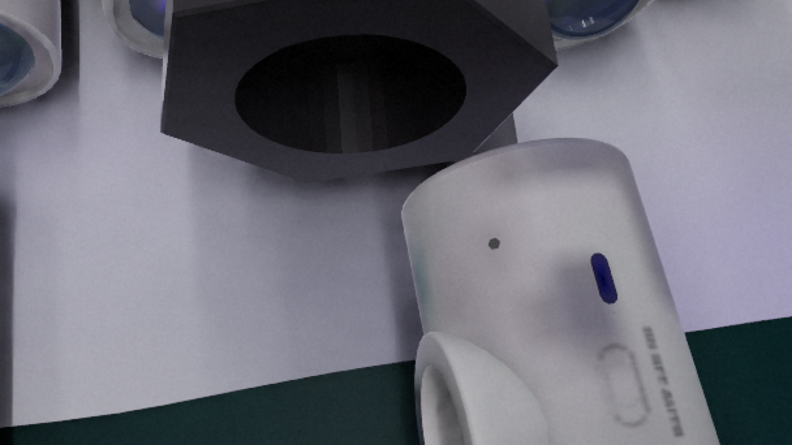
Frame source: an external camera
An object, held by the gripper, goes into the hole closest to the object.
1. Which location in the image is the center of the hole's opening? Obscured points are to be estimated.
(352, 102)

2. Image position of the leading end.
(512, 189)

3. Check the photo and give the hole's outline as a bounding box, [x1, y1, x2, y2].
[234, 34, 466, 153]

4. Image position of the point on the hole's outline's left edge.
(239, 116)

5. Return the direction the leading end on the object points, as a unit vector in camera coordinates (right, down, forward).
[-0.17, -0.92, 0.35]

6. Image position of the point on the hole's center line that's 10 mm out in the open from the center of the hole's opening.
(355, 144)

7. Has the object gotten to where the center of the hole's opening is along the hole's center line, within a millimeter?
No

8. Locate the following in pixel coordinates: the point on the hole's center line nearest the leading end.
(358, 194)

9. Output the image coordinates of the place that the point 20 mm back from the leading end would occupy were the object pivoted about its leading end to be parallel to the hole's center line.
(526, 281)

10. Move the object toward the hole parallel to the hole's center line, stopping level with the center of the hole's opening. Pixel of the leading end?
(498, 101)

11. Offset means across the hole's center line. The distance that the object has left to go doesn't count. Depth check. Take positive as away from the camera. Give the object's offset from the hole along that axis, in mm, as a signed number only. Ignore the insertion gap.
+7

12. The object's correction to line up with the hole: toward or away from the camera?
Toward

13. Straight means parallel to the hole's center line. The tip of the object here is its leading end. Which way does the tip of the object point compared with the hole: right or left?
Left

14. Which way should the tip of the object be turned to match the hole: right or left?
Right
